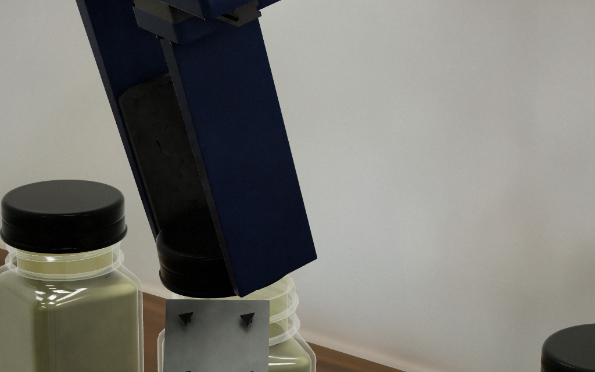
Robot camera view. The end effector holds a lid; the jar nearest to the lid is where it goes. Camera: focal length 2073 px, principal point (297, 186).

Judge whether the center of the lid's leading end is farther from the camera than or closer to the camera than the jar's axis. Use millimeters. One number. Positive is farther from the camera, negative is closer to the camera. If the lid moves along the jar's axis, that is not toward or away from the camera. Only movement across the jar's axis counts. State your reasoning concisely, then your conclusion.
Lower end at (228, 267), jar at (235, 283)
Gap along the axis ≈ 4.3 mm
Pushed straight on, it lands at (228, 280)
Its miss has a component of 2.7 px farther from the camera
Scale that way ≈ 1.14 px/mm
Offset = 2.7 / 1.14 = 2.4 mm
=> 2.4

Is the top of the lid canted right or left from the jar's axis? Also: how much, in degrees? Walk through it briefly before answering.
Lower end at (228, 267)
10 mm back along its center line: (223, 237)
If it were straight, that would be at (227, 235)
The difference has a component of 4.7 px left
At about 3.37 px/mm, that's 4.7 / 3.37 = 1.4 mm
Its top leans asin(1.4 / 10) = 8° that way, so its lower end points right
=> 8° left

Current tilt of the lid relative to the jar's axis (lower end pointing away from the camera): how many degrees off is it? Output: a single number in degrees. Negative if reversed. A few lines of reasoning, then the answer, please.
If it were straight, the lid would be seen about 70° from end-on
It's seen about 65° from end-on
Its top leans 70 - 65 = 5° closer to the camera, so its lower end points farther from the camera
=> 5

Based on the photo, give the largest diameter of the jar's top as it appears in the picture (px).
119

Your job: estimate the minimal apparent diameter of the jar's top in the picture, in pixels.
41

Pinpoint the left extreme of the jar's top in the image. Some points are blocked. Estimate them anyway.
(175, 283)

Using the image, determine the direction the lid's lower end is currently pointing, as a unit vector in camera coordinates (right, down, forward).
[0.14, 0.91, 0.39]

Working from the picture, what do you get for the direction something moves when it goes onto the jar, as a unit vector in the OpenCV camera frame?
[0.00, 0.95, 0.30]
